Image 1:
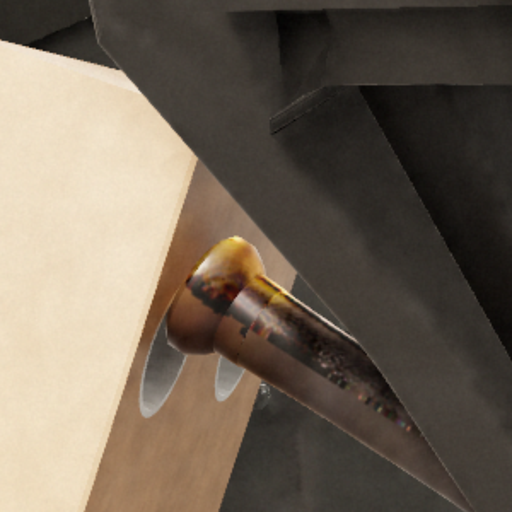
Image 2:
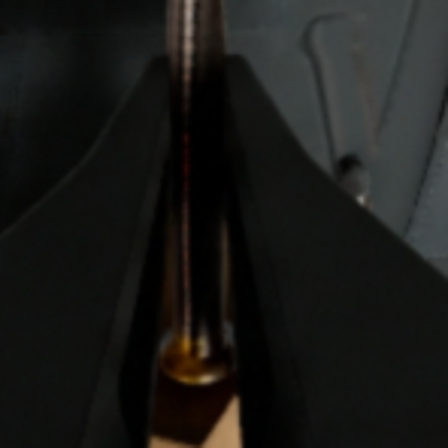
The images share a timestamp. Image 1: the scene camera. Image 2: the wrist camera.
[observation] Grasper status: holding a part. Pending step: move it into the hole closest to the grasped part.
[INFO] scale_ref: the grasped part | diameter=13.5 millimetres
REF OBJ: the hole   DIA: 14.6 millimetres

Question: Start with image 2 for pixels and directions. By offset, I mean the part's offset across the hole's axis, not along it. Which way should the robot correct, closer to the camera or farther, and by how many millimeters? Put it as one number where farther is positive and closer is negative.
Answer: +8.6 mm
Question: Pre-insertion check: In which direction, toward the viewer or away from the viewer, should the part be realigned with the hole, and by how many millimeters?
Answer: Away from the viewer, 8.6 mm
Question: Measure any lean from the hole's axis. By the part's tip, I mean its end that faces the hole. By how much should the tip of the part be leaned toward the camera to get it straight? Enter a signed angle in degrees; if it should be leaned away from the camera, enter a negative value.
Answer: -8°
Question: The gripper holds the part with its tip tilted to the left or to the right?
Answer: The tip is tilted to the left.
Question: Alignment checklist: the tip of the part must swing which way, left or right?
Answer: right
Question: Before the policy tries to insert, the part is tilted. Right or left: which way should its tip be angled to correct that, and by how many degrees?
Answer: Right, 11 degrees
